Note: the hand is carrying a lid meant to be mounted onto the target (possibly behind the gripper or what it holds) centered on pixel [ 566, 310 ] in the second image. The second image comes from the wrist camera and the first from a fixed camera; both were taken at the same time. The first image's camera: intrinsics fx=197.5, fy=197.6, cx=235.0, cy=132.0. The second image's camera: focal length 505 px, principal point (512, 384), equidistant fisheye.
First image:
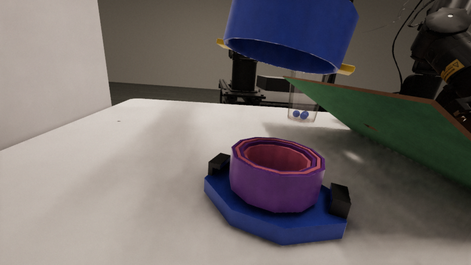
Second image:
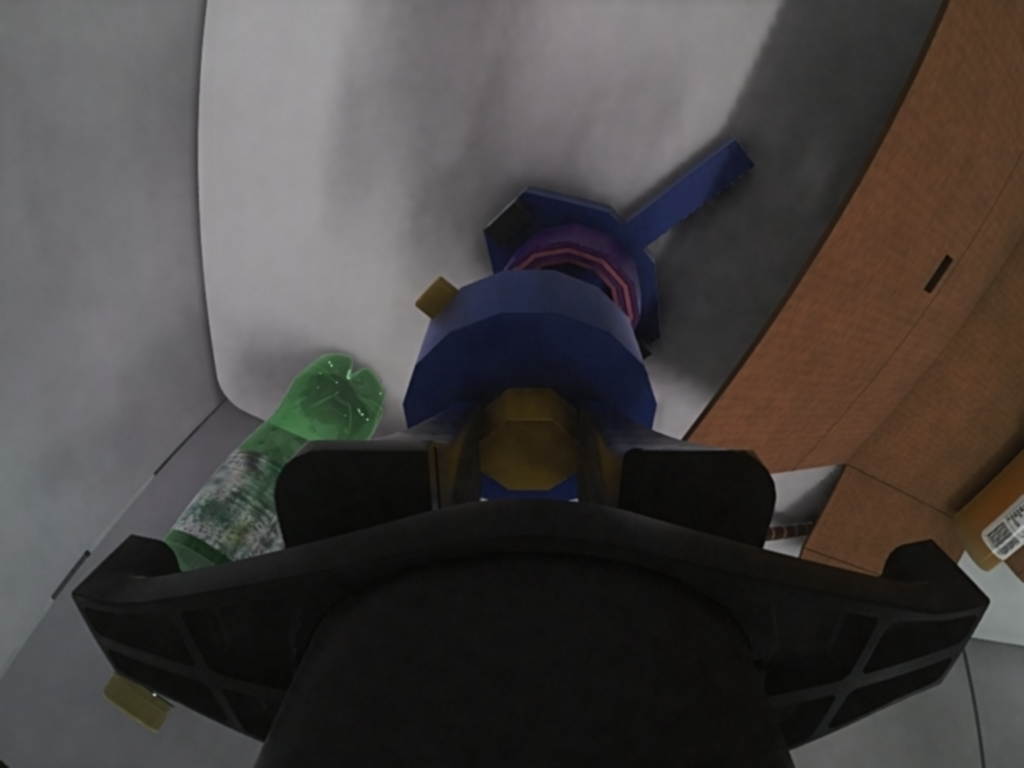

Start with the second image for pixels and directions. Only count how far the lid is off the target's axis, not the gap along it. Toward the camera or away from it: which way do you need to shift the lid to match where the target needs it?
Away
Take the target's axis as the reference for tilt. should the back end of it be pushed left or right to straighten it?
left
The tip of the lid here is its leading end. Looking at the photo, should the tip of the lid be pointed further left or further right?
It should be pointed further right.
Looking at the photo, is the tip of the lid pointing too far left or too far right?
It's pointing too far left.
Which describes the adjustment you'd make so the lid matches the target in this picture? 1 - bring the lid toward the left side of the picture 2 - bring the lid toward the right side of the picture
2
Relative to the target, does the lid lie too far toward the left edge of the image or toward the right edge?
It lies too far toward the left edge.
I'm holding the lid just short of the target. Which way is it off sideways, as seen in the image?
Left.
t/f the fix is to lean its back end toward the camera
false
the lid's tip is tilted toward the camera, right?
no
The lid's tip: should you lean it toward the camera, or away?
toward
